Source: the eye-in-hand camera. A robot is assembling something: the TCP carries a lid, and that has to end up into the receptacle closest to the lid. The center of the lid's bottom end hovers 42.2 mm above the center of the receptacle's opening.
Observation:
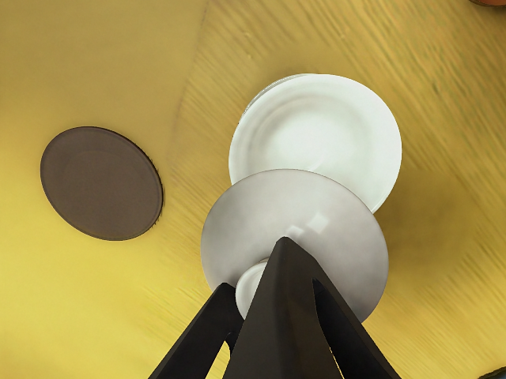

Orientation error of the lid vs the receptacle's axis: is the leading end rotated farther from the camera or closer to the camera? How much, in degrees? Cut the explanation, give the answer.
13 deg farther
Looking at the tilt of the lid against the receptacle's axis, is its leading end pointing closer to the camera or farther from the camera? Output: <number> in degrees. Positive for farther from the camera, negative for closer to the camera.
13
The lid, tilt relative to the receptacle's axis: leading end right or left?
Right
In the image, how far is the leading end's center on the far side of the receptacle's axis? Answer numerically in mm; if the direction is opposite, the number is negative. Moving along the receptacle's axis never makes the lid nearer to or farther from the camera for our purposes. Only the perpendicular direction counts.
20.8
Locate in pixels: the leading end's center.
(286, 259)
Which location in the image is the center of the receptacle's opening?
(312, 167)
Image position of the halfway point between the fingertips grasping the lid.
(264, 271)
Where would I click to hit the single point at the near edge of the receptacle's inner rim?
(292, 85)
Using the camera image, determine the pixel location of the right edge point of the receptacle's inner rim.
(395, 144)
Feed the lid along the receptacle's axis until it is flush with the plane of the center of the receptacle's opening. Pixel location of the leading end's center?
(281, 212)
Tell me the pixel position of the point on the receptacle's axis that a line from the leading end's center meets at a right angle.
(331, 200)
